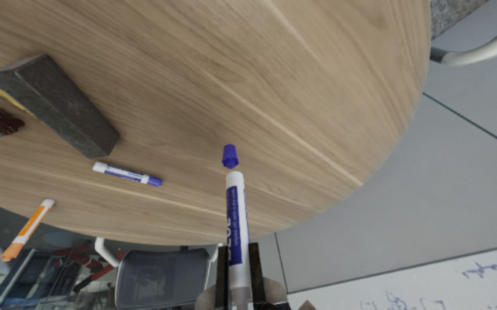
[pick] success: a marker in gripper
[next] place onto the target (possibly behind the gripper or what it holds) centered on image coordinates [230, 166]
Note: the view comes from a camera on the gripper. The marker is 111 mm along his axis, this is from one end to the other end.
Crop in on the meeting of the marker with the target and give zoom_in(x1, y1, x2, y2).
zoom_in(190, 120, 290, 220)
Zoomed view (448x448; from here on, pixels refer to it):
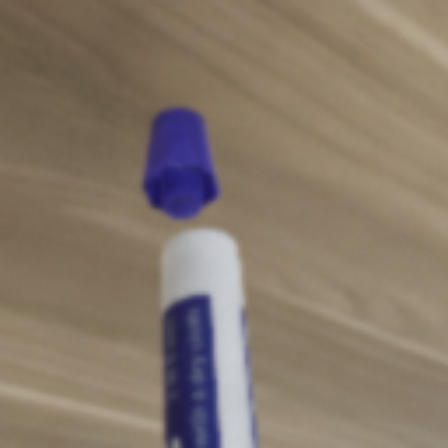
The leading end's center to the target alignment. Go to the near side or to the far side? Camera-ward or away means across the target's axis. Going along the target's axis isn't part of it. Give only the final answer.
far side
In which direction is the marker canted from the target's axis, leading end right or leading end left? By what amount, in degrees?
1° right
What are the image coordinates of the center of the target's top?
x=182, y=207
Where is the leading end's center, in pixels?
x=200, y=251
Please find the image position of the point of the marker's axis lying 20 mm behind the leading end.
x=204, y=327
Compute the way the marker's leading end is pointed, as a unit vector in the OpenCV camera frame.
[-0.10, -0.71, 0.70]
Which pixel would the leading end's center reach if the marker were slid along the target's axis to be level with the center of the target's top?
x=195, y=190
